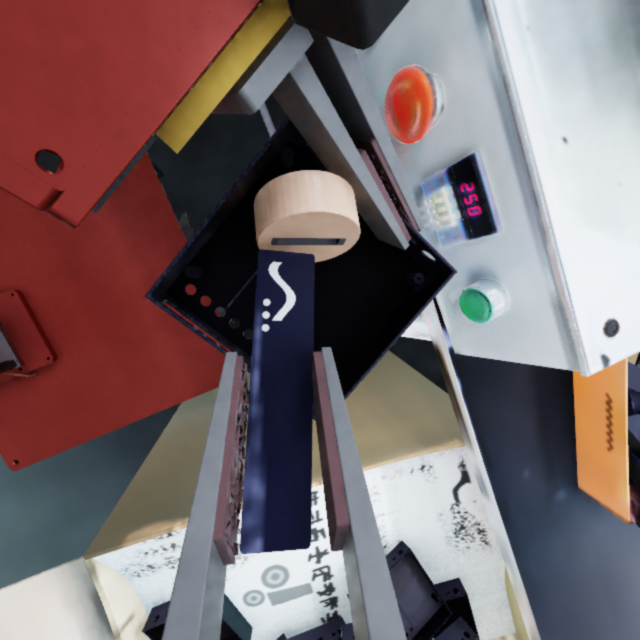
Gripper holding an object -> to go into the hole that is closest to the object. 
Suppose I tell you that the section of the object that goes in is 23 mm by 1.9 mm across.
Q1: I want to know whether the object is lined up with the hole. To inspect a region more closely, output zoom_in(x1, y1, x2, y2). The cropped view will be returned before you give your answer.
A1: zoom_in(180, 190, 430, 440)
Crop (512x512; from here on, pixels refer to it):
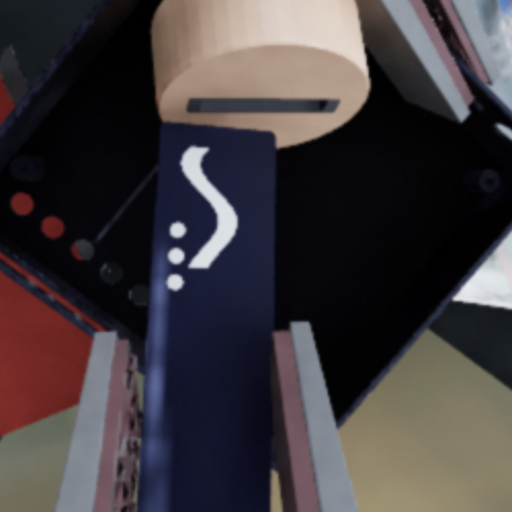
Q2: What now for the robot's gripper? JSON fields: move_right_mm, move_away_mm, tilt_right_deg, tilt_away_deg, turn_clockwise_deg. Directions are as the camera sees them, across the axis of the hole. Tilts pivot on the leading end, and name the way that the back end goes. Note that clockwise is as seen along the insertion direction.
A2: {"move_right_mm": 9.8, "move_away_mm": 2.5, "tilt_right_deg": 7, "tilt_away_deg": -1, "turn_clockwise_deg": 2}
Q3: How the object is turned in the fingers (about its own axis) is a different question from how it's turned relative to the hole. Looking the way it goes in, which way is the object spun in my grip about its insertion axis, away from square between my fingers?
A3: Clockwise
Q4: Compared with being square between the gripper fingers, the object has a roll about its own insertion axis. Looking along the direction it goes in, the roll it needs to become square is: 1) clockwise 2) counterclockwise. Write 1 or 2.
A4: 2
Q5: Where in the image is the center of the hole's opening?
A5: (264, 105)
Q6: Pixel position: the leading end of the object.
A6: (218, 127)
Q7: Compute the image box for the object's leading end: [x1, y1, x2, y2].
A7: [159, 120, 276, 134]
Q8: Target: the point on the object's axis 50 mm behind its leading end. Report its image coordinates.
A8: (210, 382)
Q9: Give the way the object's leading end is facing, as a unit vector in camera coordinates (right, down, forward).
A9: [0.01, -0.97, 0.23]
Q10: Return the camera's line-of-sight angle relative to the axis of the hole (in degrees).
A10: 62 deg
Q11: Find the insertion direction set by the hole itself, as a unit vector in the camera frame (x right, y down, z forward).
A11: [-0.12, -0.96, 0.24]
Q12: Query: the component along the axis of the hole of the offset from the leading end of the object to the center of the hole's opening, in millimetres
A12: 5 mm
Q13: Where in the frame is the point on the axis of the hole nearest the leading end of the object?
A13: (267, 127)
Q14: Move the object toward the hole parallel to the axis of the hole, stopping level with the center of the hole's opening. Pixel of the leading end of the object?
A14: (216, 104)
